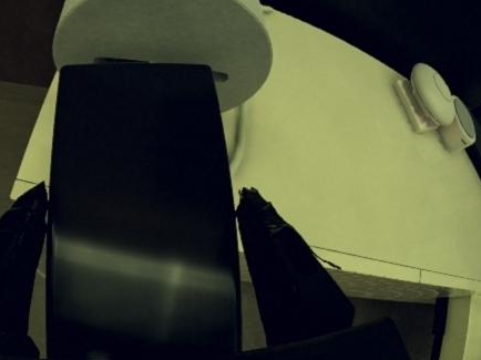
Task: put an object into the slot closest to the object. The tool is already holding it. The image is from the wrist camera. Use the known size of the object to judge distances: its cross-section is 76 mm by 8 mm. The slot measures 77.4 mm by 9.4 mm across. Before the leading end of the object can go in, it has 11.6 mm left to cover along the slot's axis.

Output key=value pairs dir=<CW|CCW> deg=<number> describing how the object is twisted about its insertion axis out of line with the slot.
dir=CCW deg=3.0
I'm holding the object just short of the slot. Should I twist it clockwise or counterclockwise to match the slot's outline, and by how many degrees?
Clockwise, 3.0 degrees.
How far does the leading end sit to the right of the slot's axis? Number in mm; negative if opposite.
-13.6
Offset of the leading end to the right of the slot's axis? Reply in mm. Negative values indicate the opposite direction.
-13.6
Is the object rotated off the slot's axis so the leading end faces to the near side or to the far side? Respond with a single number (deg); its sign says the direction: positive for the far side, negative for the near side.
1.0
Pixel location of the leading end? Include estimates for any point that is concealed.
(136, 64)
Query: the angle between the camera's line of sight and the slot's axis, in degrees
50.4°
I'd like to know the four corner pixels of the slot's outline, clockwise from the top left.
(92, 56), (230, 74), (225, 83), (93, 67)
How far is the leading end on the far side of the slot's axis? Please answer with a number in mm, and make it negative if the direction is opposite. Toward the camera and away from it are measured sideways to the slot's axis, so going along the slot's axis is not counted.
-16.0
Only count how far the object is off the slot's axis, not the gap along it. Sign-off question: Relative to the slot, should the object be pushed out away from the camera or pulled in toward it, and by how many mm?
Out away from the camera, 16.0 mm
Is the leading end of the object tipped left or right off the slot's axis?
left
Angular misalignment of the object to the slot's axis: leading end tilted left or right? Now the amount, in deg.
left, 5.8°
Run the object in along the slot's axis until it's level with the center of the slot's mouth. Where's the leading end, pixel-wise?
(137, 48)
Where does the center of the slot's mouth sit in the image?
(162, 68)
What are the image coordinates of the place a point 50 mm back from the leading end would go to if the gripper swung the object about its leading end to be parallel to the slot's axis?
(128, 155)
